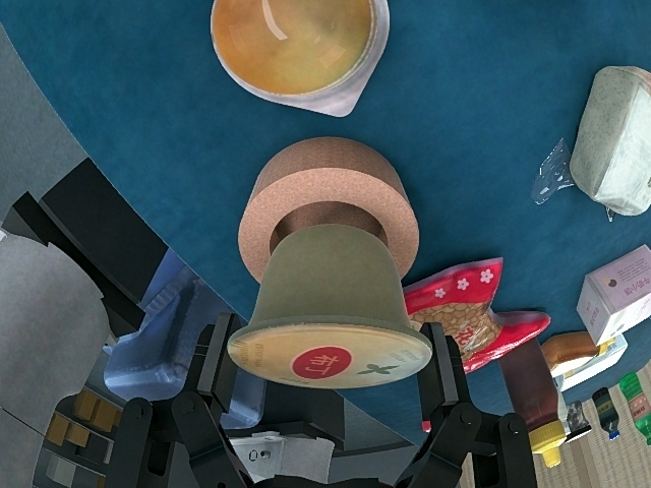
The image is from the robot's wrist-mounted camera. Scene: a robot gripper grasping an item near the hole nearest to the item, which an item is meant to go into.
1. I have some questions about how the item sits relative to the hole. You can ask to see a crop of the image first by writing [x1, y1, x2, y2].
[170, 70, 550, 450]
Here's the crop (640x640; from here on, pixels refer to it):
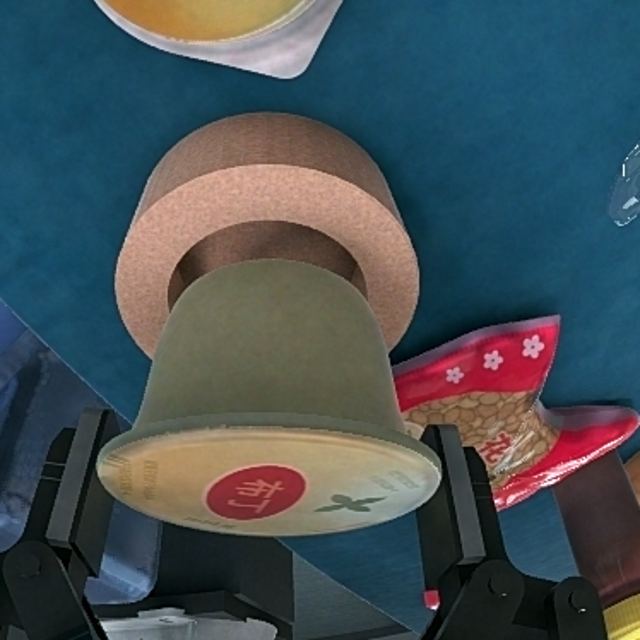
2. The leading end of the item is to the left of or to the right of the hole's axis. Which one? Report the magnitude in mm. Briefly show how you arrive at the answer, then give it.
Leading end at [272, 322], hole at [267, 305]
Gap along the axis ≈ 19.1 mm
Pushed straight in, it lands at [271, 279]
Its miss has a component of 4.6 px to the right
Scale that way ≈ 3.23 px/mm
Offset = 4.6 / 3.23 = 1.4 mm
=> right, 1.4 mm
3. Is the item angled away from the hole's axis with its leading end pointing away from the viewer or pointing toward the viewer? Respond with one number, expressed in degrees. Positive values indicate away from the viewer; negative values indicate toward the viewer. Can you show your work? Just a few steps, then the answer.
Leading end at [272, 322]
50 mm back along its center line: [268, 498]
If it were straight, that would be at [275, 482]
The difference has a component of 18.8 px away from the viewer
At about 2.14 px/mm, that's 18.8 / 2.14 = 8.8 mm
Its back end leans asin(8.8 / 50) = 10° that way, so its leading end points toward the viewer
=> -10
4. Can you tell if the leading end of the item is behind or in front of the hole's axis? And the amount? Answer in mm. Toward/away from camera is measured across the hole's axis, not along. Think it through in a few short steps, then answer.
Leading end at [272, 322], hole at [267, 305]
Gap along the axis ≈ 19.1 mm
Pushed straight in, it lands at [271, 279]
Its miss has a component of 26.3 px toward the viewer
Scale that way ≈ 2.48 px/mm
Offset = 26.3 / 2.48 = 10.6 mm
=> in front, 10.6 mm
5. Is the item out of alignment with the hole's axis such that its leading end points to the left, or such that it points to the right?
right
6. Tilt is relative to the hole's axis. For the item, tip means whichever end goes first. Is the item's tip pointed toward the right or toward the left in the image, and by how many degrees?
Toward the right, 2°
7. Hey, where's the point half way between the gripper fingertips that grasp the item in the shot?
[270, 430]
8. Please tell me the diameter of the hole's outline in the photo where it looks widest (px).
199 px
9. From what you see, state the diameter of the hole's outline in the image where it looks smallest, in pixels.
152 px
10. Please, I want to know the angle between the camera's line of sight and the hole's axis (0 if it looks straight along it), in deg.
41°
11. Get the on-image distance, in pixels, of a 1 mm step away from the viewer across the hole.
2.4
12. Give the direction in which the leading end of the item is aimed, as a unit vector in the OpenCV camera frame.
[0.03, -0.77, 0.64]
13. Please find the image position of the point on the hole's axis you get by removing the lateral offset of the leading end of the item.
[267, 349]
